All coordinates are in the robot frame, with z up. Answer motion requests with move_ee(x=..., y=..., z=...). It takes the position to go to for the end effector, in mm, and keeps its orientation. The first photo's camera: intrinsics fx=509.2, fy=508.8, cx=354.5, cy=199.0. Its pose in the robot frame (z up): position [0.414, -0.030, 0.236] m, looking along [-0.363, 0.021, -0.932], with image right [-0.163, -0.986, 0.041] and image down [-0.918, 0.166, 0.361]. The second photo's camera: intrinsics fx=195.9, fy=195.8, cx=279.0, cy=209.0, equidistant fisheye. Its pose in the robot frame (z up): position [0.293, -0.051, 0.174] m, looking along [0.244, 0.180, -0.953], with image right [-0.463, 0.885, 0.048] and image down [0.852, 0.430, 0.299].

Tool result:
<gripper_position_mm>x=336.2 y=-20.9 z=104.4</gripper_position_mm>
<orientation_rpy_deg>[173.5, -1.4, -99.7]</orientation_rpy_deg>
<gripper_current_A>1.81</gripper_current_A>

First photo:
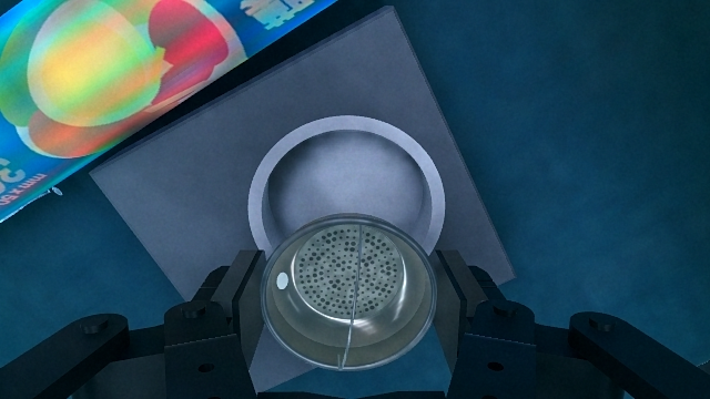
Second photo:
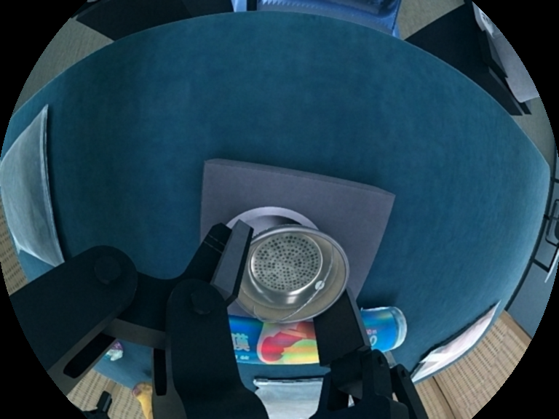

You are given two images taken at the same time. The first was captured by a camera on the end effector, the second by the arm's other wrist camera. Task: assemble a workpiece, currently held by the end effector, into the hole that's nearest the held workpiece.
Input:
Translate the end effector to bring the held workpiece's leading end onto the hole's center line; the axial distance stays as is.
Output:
move_ee(x=348.6, y=-23.2, z=104.4)
